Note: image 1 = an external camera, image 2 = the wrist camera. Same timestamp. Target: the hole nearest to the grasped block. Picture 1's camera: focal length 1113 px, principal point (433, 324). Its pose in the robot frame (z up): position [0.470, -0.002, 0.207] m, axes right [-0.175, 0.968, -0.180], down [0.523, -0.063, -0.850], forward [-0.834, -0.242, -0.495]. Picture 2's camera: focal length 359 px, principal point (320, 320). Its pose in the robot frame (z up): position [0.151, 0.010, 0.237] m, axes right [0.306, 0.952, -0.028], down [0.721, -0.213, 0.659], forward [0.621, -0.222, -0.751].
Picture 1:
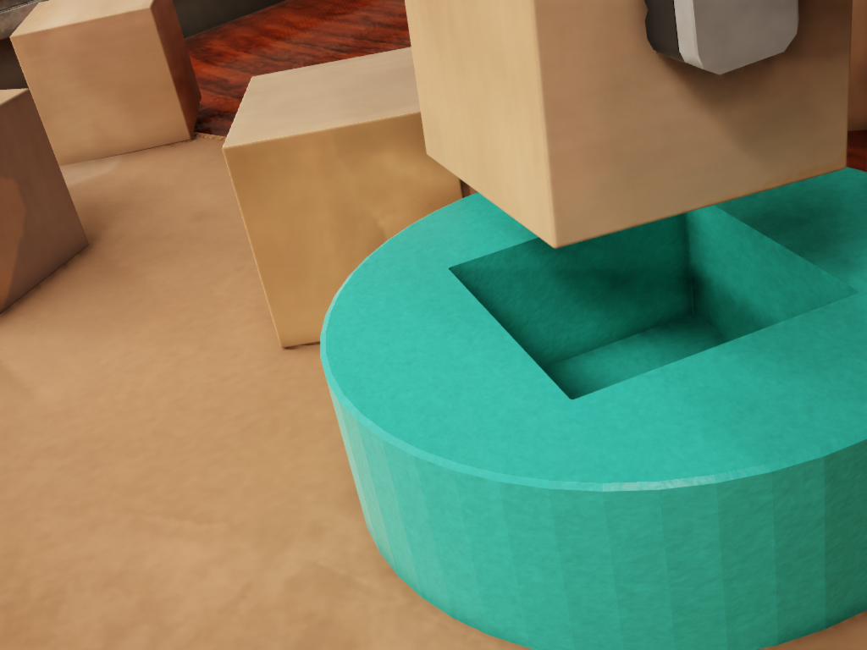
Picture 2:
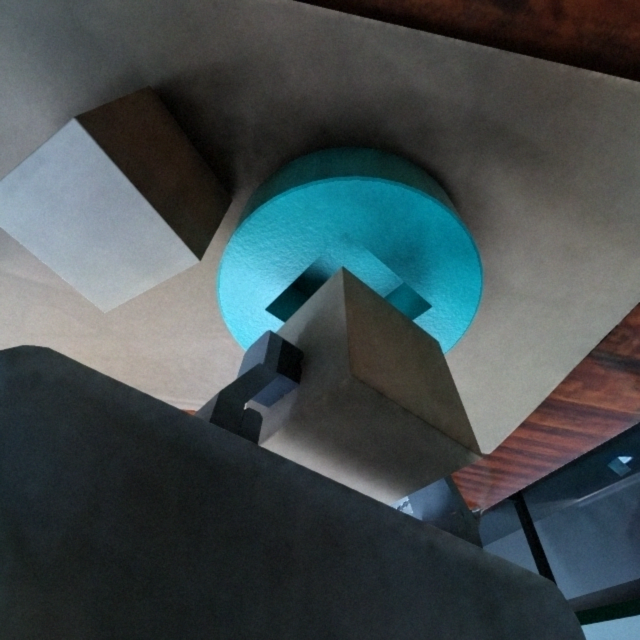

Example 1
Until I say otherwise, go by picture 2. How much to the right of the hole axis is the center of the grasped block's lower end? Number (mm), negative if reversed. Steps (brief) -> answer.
Leading end at (347, 345), hole at (347, 308)
Gap along the axis ≈ 26.4 mm
Pushed straight in, it lands at (346, 309)
Its miss has a component of 1.5 px to the left
Scale that way ≈ 1.94 px/mm
Offset = 1.5 / 1.94 = 0.8 mm
=> -0.8
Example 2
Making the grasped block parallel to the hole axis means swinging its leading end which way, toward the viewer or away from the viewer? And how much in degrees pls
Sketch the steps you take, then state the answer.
If it were straight, the grasped block would be seen about 45° from end-on
It's seen about 41° from end-on
Its tail end leans 45 - 41 = 4° toward the viewer, so its leading end points away from the viewer
=> 4 degrees toward
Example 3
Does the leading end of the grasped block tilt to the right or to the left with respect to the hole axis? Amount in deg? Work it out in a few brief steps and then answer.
Leading end at (347, 345)
50 mm back along its center line: (356, 439)
If it were straight, that would be at (351, 445)
The difference has a component of 4.7 px to the right
At about 2.83 px/mm, that's 4.7 / 2.83 = 1.7 mm
Its tail end leans asin(1.7 / 50) = 2° that way, so its leading end points to the left
=> 2 degrees left
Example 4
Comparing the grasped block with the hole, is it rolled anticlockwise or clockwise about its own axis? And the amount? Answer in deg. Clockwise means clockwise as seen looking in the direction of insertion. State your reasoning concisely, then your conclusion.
Across its leading end, its midline runs from (307, 378) to (394, 306)
Matched to the hole, that would run from (306, 378) to (395, 306)
So it's rolled about 1° anticlockwise
=> 1 degree anticlockwise
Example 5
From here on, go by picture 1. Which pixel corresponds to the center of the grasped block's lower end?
(619, 161)
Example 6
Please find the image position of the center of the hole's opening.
(636, 279)
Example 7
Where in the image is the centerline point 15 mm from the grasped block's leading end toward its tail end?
(615, 86)
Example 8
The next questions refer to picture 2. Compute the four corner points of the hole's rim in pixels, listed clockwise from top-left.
(263, 309), (345, 231), (433, 306), (348, 364)
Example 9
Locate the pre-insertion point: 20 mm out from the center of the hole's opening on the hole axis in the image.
(348, 334)
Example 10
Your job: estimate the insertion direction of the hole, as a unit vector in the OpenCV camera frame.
[0.03, -0.66, 0.75]
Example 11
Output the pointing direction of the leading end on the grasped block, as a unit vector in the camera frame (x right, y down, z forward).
[0.00, -0.60, 0.80]
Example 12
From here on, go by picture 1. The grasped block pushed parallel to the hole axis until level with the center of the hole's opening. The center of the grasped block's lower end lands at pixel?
(631, 280)
